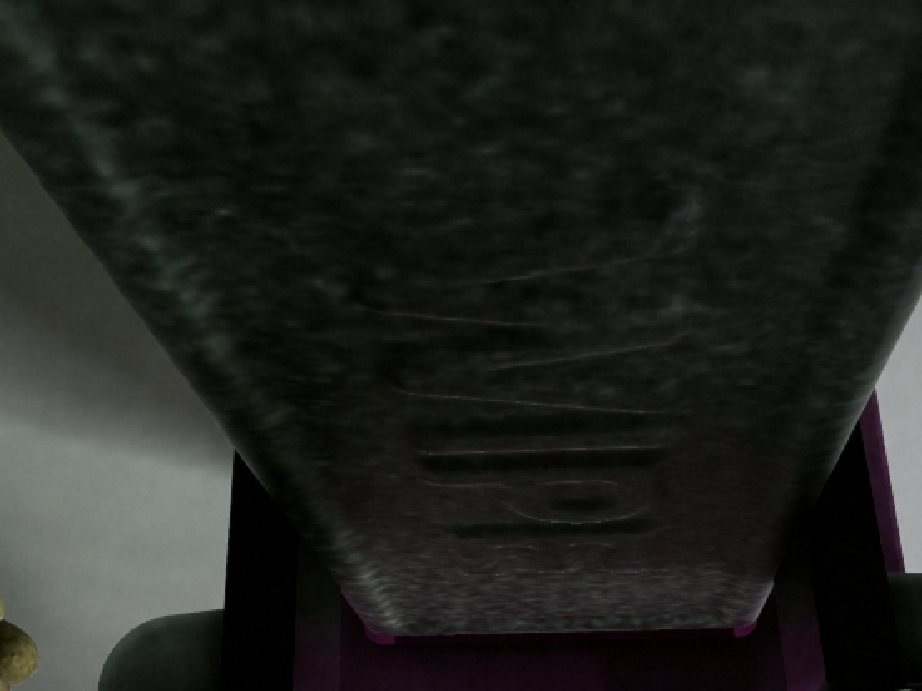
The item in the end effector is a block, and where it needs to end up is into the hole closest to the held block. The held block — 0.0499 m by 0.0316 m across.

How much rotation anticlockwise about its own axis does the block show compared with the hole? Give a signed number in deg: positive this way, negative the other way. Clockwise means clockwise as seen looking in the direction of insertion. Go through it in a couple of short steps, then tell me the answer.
Across its leading end, its midline runs from (373, 523) to (745, 512)
Matched to the hole, that would run from (373, 522) to (745, 512)
So it's rolled about 0°
Answer: 0

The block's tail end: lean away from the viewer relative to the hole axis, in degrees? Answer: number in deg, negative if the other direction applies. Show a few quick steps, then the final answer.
If it were straight, the block would be seen about 22° from end-on
It's seen about 18° from end-on
Its tail end leans 22 - 18 = 4° toward the viewer, so its leading end points away from the viewer
Answer: -4

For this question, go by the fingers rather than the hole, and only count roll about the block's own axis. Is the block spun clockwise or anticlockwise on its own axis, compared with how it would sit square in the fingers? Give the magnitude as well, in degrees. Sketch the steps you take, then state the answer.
Across its leading end, its midline runs from (373, 523) to (745, 512)
Square in the fingers, that would run from (372, 527) to (744, 507)
So it's rolled about 1° clockwise
Answer: Clockwise, 1°

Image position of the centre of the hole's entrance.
(556, 523)

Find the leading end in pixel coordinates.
(557, 517)

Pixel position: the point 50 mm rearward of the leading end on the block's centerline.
(543, 350)

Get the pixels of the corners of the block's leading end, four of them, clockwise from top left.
(377, 416), (735, 403), (756, 629), (368, 638)

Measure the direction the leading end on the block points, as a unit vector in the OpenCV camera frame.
[0.06, 0.41, 0.91]

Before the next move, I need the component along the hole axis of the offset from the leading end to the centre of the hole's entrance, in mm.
2.3 mm

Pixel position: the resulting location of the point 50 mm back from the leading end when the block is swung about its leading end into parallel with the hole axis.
(541, 318)
